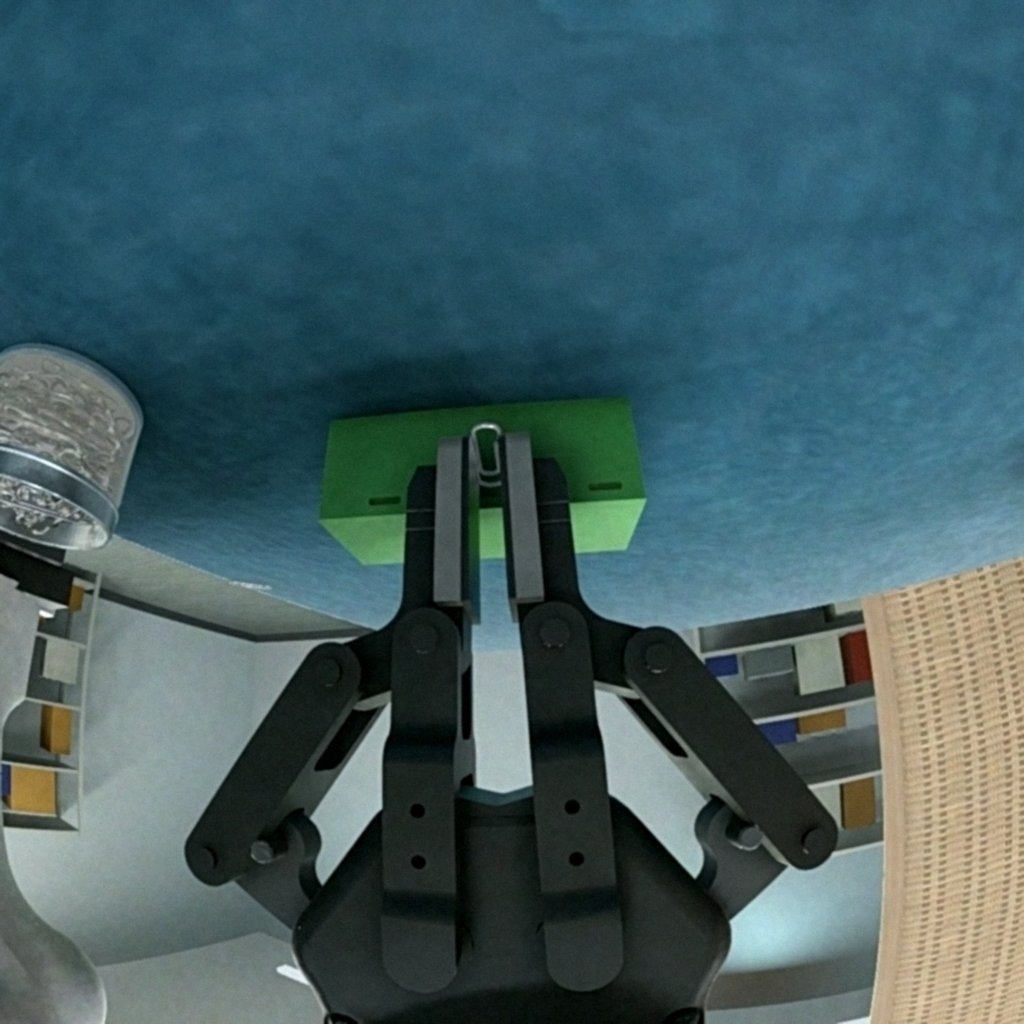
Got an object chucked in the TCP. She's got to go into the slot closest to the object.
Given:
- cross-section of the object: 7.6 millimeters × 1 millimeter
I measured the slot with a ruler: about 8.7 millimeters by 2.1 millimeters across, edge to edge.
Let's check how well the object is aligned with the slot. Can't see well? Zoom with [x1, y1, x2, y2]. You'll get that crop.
[430, 420, 540, 530]
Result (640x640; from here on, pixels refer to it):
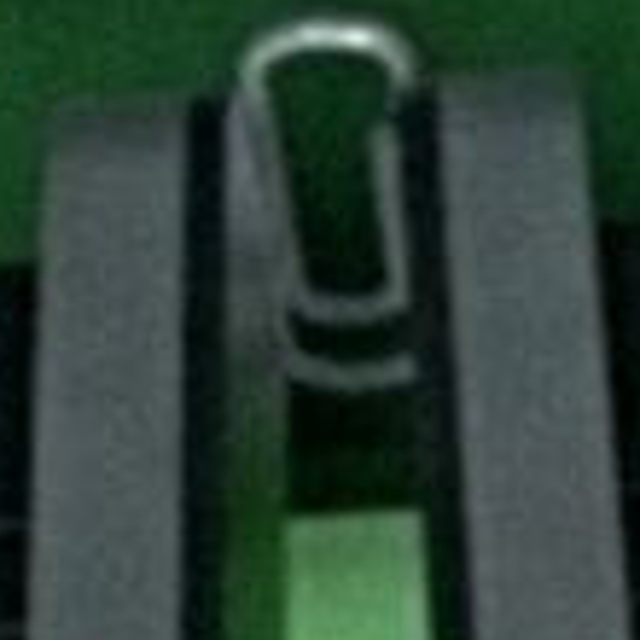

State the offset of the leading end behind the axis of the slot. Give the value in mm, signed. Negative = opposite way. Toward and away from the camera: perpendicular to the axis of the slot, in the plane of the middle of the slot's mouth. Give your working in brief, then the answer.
Leading end at [363, 380], slot at [368, 427]
Gap along the axis ≈ 0.2 mm
Pushed straight in, it lands at [364, 382]
Its miss has a component of 44.7 px away from the viewer
Scale that way ≈ 20.41 px/mm
Offset = 44.7 / 20.41 = 2.2 mm
=> 2.2
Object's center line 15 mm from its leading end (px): [336, 213]
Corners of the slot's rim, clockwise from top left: [269, 412], [466, 398], [468, 442], [270, 455]
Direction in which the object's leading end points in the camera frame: [0.04, 0.40, 0.92]
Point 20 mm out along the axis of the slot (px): [318, 202]
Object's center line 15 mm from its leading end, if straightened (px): [327, 214]
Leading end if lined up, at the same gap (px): [368, 425]
